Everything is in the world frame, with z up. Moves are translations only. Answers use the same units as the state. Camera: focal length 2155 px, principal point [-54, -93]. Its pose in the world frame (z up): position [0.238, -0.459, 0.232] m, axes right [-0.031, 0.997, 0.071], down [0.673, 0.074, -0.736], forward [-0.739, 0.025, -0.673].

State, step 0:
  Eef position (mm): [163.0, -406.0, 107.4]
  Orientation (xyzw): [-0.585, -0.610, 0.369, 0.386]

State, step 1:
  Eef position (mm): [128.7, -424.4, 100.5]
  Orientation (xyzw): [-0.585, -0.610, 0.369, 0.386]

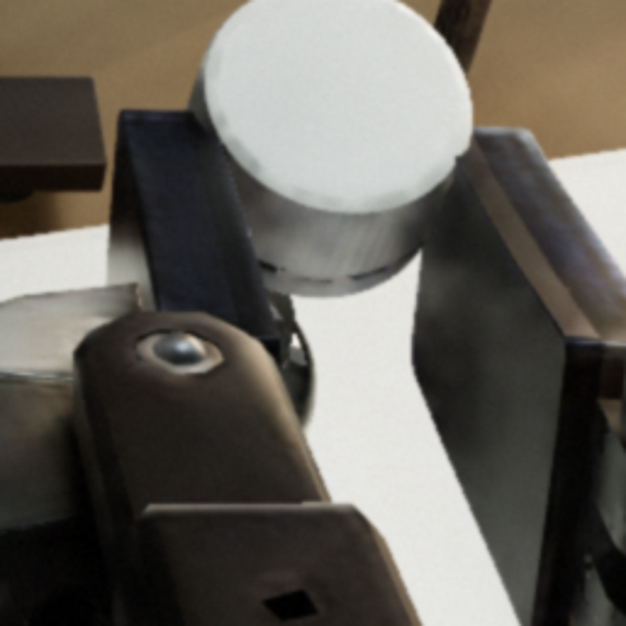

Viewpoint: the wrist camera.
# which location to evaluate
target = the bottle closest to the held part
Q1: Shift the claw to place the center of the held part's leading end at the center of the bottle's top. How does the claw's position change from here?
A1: [-9.9, -2.4, -30.6]

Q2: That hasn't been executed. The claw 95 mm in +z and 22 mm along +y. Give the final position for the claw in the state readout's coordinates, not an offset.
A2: [128.7, -402.4, 195.5]

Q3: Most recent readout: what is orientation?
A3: [-0.585, -0.610, 0.369, 0.386]
